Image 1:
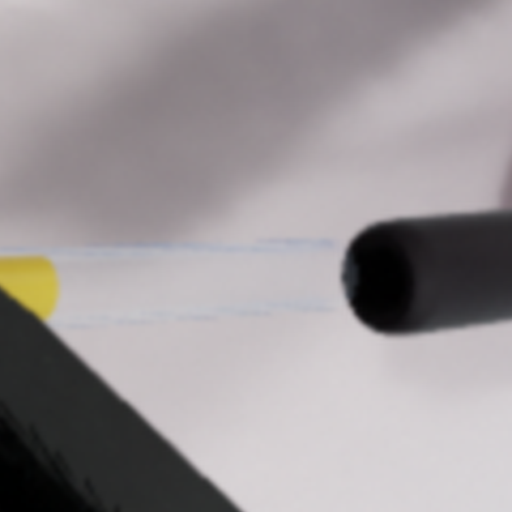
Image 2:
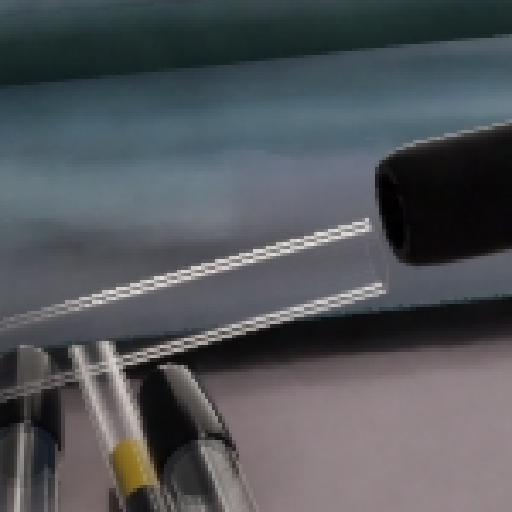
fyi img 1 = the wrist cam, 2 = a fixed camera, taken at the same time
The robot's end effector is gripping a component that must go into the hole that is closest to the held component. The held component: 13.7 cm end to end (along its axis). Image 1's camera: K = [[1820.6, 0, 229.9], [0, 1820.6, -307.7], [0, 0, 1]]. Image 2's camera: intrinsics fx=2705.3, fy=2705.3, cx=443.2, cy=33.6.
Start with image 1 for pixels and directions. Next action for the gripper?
Move the component 0.6 mm toward the bottom of the picture and 2.9 mm to the near side. Then slide it straight in.
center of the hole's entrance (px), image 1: (378, 279)
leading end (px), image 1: (333, 273)
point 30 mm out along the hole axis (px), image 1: (100, 297)
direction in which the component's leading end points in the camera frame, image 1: [0.73, 0.18, 0.66]
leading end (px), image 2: (376, 256)
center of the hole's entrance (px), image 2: (394, 211)
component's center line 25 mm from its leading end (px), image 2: (53, 346)
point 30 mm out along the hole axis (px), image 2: (6, 315)
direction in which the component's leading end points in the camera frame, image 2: [0.93, -0.24, 0.27]
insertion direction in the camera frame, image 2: [0.93, -0.23, 0.28]
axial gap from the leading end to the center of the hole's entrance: 2.4 mm
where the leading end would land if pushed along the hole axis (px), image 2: (405, 248)
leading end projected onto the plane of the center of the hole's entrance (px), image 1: (352, 272)
